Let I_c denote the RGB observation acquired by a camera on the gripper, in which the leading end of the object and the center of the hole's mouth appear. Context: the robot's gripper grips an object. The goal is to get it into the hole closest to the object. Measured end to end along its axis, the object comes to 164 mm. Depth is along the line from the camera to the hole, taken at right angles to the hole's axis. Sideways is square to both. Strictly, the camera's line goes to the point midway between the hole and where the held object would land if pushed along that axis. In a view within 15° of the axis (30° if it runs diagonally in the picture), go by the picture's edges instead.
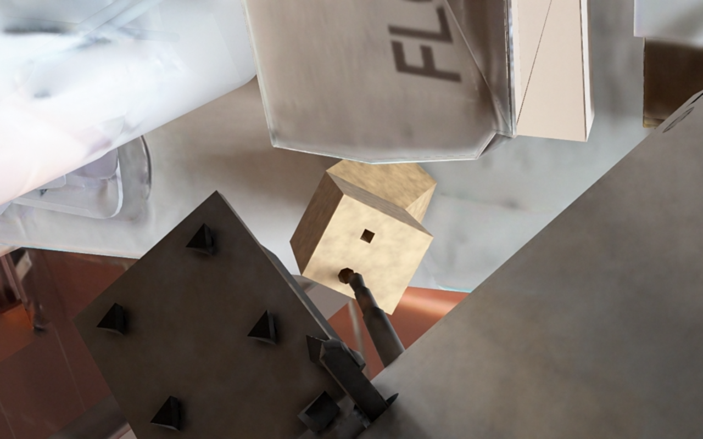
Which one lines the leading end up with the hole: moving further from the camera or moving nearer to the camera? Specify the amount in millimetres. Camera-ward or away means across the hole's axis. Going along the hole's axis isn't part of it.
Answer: nearer, 1.7 mm
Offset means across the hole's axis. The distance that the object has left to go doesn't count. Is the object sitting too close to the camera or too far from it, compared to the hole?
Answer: Too far
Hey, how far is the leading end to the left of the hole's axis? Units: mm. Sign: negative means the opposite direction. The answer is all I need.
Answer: -2.6
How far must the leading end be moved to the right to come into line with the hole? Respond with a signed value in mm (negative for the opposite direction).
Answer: -2.6
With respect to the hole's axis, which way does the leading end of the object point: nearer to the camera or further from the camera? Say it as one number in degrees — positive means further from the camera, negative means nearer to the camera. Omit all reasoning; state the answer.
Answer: 2
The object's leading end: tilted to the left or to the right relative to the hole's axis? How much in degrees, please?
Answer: right, 1 degree
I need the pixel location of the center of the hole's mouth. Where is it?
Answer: (346, 275)
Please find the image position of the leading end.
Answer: (355, 279)
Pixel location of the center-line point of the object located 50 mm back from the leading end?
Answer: (375, 320)
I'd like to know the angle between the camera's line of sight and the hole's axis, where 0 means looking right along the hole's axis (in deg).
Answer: 21 degrees
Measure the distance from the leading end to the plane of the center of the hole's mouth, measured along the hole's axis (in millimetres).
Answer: 4.2 mm
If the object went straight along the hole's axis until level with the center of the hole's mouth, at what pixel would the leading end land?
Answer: (353, 276)
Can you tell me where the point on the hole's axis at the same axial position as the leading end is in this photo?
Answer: (348, 279)
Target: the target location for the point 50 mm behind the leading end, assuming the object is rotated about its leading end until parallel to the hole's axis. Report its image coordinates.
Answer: (379, 322)
